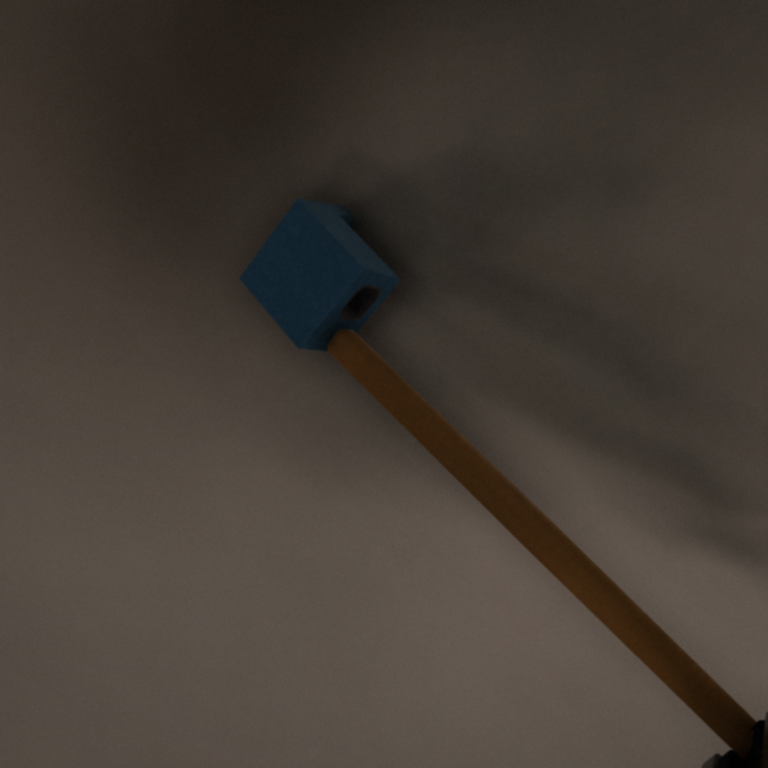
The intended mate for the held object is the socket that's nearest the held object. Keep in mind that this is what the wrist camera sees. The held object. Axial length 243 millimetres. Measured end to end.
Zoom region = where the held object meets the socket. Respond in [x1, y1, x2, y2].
[280, 270, 470, 460]
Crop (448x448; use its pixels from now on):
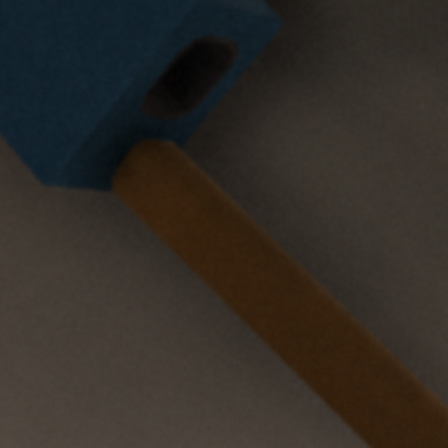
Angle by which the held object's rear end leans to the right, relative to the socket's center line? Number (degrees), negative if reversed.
4
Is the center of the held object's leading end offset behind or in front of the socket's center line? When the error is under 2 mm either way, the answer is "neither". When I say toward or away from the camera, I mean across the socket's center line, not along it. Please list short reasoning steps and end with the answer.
Leading end at [137, 161], socket at [190, 78]
Gap along the axis ≈ 1.3 mm
Pushed straight in, it lands at [129, 152]
Its miss has a component of 14.2 px away from the viewer
Scale that way ≈ 4.51 px/mm
Offset = 14.2 / 4.51 = 3.1 mm
Answer: behind
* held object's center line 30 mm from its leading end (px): [351, 370]
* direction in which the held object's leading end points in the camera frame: [-0.67, -0.66, 0.33]
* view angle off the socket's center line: 64°
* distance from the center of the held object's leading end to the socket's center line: 9.7 mm
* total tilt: 4°
